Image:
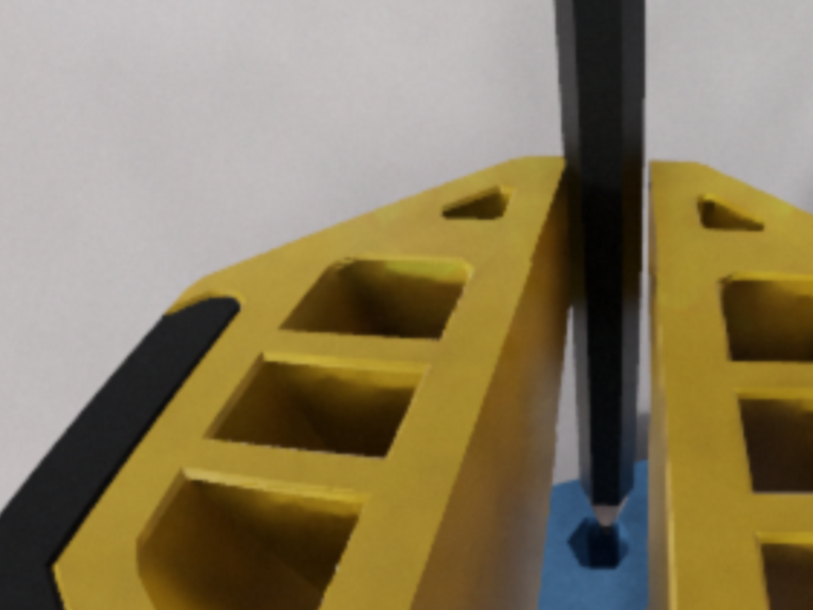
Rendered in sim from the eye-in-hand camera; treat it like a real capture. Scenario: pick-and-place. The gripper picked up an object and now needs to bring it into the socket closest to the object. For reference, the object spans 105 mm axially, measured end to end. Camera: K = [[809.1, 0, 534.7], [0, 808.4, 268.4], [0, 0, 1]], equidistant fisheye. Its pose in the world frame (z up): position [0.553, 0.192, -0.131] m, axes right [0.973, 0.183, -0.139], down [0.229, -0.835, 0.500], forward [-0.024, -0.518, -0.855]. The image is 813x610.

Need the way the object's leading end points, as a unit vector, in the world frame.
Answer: [0.22, -0.96, -0.20]

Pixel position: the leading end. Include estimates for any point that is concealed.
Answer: (606, 532)

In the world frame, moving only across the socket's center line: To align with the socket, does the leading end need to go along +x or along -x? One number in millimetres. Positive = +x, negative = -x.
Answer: -0.9

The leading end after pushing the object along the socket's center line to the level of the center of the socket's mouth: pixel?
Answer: (606, 539)

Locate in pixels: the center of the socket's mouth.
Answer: (600, 542)

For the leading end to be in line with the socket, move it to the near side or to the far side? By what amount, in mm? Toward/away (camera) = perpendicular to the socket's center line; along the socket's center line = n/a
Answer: 0.4 mm to the near side

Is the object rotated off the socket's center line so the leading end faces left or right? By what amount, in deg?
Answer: 1° left

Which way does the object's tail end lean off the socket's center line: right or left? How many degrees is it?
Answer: 1° right

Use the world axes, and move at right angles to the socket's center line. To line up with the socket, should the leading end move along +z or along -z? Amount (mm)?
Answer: 0.5 mm +z

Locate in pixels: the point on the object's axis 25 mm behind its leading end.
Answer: (606, 433)

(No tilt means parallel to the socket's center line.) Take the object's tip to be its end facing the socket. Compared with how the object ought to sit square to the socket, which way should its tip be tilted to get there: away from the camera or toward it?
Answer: Away from the camera

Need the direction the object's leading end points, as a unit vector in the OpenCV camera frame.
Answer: [0.07, 0.75, 0.66]
